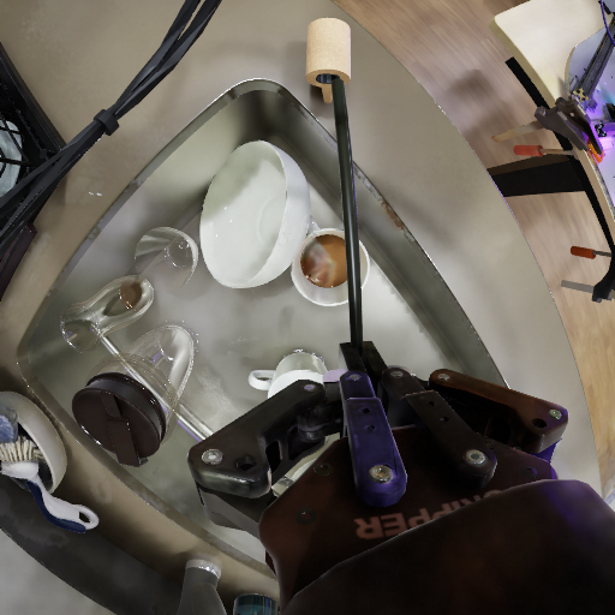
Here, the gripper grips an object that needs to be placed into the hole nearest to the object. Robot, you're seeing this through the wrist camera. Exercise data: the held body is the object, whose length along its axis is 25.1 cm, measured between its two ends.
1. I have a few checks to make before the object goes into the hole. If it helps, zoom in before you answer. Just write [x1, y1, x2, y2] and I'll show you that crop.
[290, 30, 420, 160]
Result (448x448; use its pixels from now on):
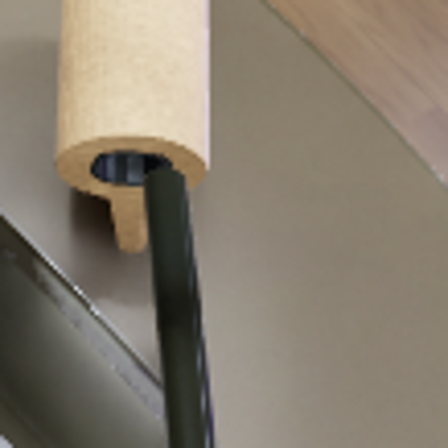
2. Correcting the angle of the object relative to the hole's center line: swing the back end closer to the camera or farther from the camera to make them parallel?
farther
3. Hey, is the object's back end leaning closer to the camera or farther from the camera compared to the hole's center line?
closer
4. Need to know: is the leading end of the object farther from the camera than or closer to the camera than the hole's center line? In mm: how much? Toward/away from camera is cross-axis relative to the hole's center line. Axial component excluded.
9.8 mm closer
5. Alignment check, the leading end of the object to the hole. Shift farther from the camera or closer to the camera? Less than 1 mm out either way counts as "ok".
farther
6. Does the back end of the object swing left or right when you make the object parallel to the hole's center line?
left
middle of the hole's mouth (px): (131, 169)
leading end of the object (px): (163, 178)
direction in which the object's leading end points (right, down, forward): [-0.04, -1.00, 0.00]
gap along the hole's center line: 7.0 mm
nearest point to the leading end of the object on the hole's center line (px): (130, 200)
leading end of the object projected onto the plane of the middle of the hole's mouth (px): (164, 146)
